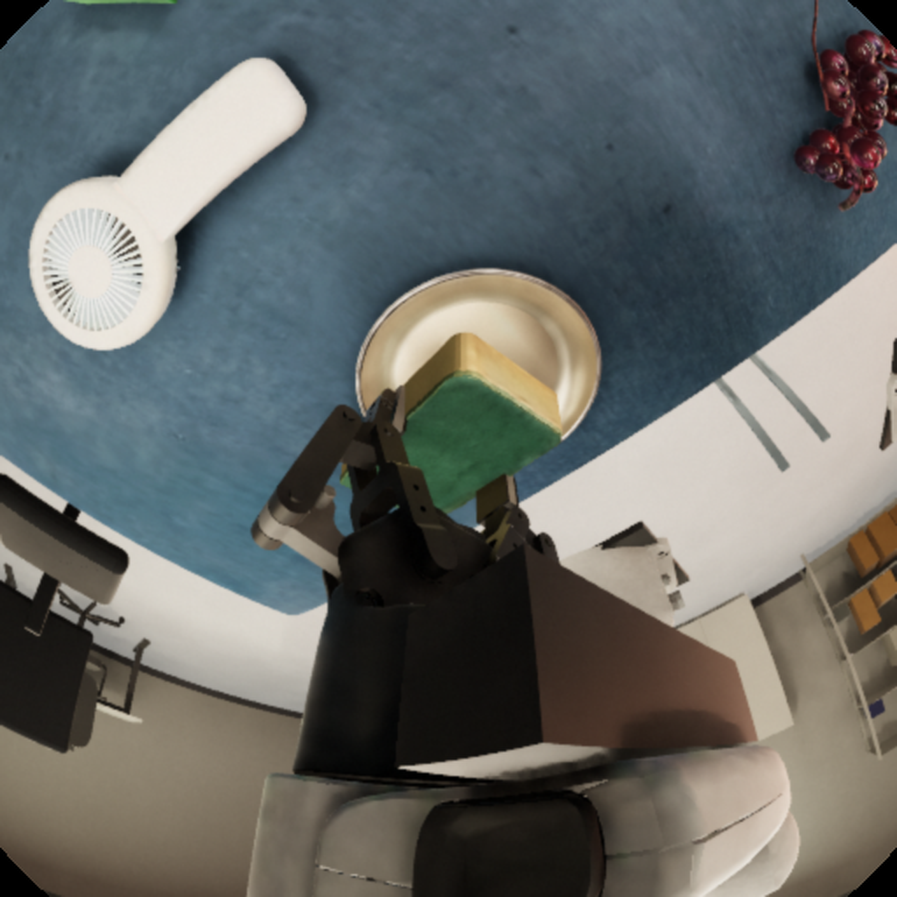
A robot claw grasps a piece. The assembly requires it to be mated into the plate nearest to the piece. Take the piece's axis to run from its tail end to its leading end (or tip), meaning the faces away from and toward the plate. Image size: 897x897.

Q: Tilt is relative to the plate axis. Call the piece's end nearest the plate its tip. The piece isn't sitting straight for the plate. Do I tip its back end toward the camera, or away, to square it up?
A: Toward

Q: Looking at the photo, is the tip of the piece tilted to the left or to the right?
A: To the right.

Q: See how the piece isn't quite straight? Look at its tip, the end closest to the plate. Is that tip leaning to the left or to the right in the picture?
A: Right

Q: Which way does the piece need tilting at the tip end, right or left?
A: Left

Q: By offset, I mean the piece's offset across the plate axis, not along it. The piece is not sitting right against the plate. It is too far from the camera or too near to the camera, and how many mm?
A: Too far from the camera, by 8 mm.

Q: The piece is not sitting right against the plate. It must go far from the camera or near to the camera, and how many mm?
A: Near to the camera, by 8 mm.

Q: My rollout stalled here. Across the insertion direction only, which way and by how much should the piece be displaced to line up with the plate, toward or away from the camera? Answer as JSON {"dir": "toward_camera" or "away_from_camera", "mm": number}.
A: {"dir": "toward_camera", "mm": 8}

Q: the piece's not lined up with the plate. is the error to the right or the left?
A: to the left

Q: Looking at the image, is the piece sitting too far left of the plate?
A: Yes

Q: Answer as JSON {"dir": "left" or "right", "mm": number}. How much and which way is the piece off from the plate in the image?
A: {"dir": "left", "mm": 22}
